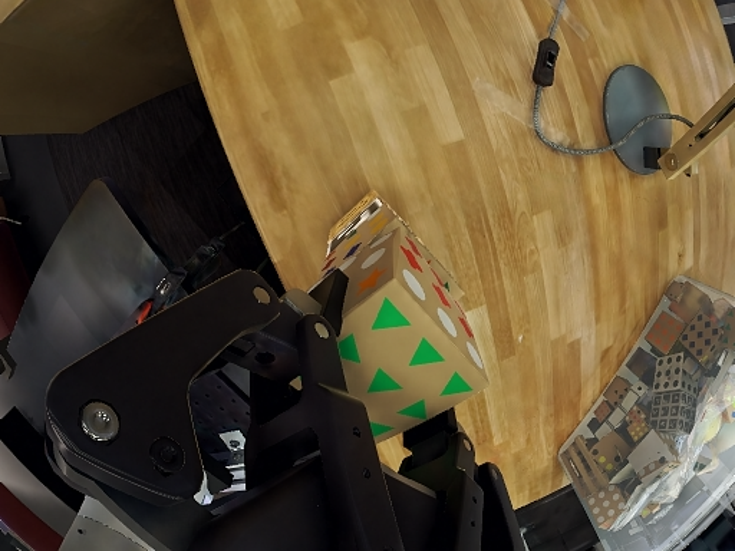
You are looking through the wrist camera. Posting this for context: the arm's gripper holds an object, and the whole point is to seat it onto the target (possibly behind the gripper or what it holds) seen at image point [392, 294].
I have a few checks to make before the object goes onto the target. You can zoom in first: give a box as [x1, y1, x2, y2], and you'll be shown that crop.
[250, 150, 510, 410]
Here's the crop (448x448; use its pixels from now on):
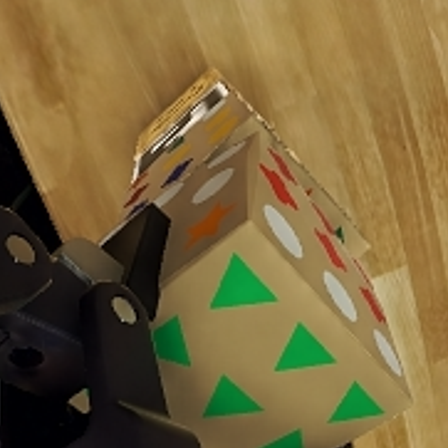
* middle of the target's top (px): (245, 248)
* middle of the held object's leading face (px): (234, 260)
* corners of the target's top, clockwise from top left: (109, 247), (253, 112), (374, 247), (238, 362)
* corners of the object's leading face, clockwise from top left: (95, 240), (255, 125), (368, 278), (216, 366)
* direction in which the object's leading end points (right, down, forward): [0.06, -0.43, 0.90]
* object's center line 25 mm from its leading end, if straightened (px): (245, 301)
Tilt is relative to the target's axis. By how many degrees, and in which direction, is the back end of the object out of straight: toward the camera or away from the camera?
4.4°, away from the camera
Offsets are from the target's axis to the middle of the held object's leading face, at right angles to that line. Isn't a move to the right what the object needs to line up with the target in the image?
Yes
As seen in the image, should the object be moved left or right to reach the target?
Right
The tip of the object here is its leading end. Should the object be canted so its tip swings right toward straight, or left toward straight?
Left
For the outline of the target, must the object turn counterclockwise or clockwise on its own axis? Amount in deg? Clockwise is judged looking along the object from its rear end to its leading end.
5.4° counterclockwise
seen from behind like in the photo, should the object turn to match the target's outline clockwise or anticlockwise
anticlockwise
